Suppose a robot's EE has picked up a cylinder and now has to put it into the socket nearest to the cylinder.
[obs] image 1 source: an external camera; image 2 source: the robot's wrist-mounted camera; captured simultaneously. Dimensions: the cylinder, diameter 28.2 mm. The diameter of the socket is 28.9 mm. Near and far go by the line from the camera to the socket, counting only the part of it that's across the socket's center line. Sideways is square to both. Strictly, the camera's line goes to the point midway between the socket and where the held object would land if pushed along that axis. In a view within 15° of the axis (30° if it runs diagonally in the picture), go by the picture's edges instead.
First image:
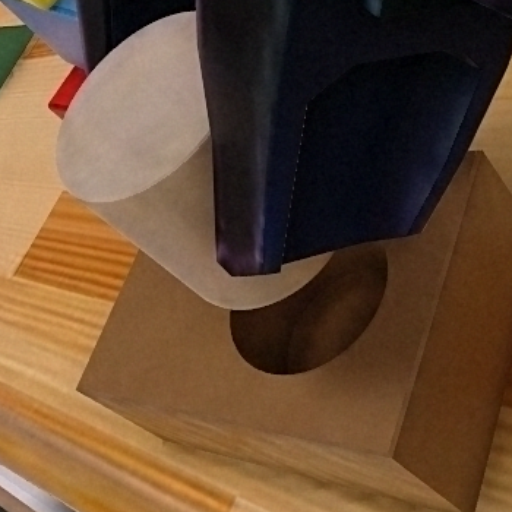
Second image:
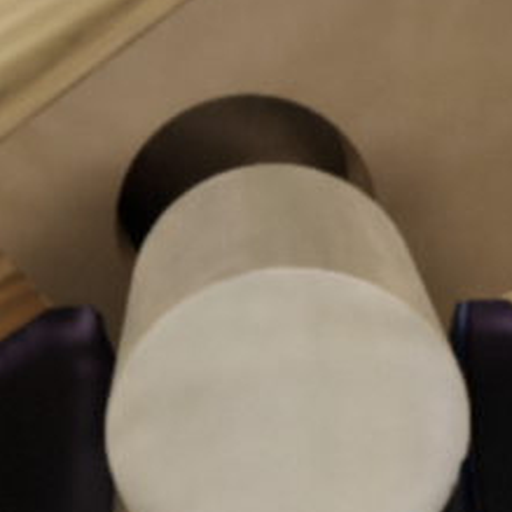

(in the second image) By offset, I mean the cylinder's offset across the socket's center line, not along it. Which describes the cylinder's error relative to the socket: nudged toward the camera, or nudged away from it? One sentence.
It's nudged away from the camera.
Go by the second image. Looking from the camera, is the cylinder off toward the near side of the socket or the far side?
Far side
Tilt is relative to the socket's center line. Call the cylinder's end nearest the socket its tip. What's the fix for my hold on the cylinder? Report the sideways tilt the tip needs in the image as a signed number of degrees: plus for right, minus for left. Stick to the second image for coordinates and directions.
-5°
